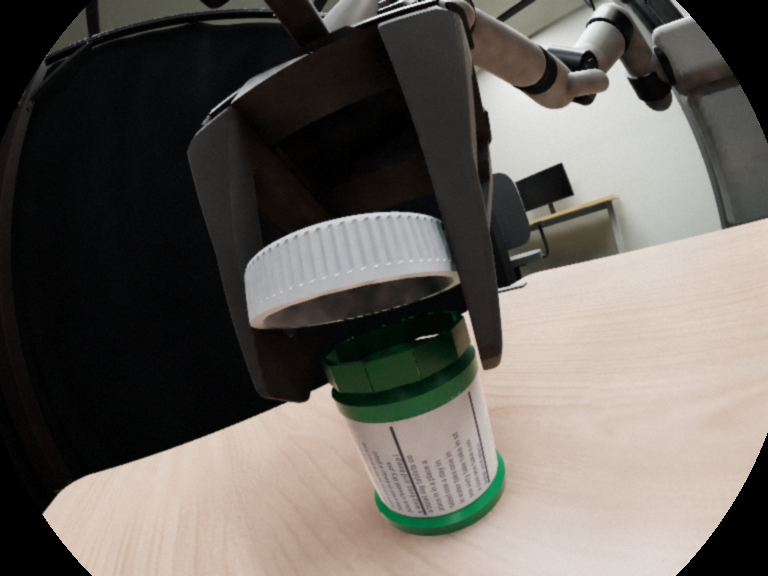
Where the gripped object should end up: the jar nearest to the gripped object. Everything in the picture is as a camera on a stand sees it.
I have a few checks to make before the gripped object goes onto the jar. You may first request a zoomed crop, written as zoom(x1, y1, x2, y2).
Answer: zoom(140, 150, 550, 560)
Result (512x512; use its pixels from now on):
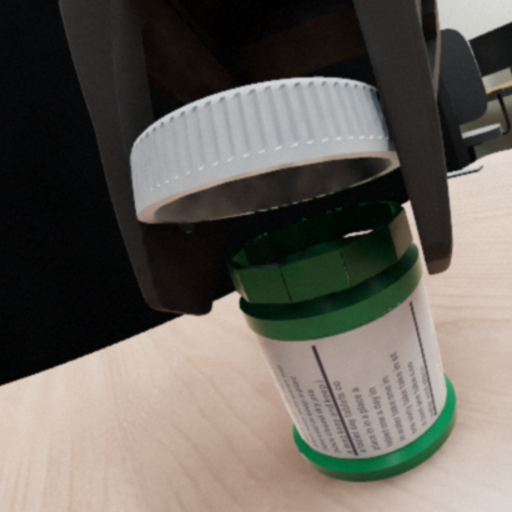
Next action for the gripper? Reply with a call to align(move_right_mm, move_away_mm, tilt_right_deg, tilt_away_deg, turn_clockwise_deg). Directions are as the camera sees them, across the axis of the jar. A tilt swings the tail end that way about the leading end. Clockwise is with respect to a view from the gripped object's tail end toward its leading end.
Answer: align(4.6, 12.7, -5, -12, 0)
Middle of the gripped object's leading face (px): [273, 195]
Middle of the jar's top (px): [313, 230]
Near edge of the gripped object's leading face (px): [259, 169]
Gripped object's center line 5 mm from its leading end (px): [266, 163]
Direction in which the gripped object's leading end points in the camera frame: [0.23, 0.96, -0.18]
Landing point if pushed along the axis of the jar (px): [293, 254]
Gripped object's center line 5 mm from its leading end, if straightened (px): [263, 163]
